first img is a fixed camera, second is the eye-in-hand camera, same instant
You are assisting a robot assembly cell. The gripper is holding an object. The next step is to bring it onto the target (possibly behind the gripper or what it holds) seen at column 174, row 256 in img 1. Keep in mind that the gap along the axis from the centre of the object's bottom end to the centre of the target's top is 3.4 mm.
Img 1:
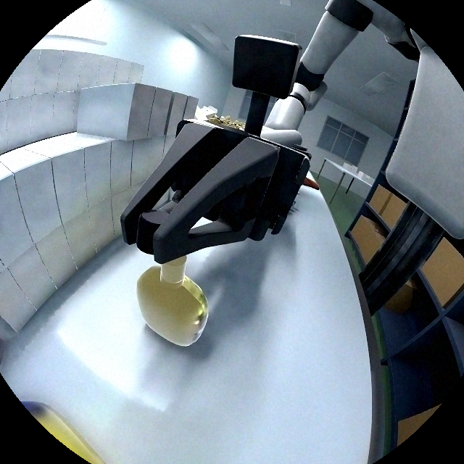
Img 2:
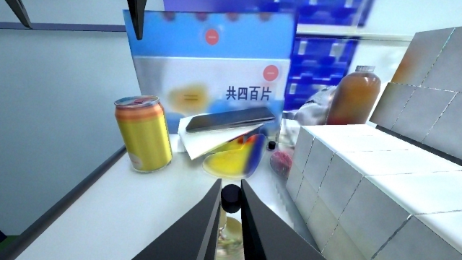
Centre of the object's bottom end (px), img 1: [153, 245]
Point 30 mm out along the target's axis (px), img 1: [181, 194]
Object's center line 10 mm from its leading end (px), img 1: [156, 225]
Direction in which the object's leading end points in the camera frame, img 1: [-0.33, 0.86, 0.39]
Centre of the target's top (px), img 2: [218, 210]
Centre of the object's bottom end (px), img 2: [231, 203]
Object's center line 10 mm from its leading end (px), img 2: [231, 195]
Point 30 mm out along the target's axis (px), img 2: [217, 179]
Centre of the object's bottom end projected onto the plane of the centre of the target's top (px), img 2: [231, 206]
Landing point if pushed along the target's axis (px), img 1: [153, 251]

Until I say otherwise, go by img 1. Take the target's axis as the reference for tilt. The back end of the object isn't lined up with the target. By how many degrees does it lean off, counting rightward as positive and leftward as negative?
+6°

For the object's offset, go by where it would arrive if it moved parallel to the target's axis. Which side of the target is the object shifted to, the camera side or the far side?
The far side, 3 mm.

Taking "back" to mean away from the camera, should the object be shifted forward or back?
forward

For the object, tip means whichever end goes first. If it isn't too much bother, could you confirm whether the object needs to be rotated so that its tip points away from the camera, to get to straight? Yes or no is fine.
Yes

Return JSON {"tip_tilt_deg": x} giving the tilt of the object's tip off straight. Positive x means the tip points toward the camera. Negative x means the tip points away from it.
{"tip_tilt_deg": 9}
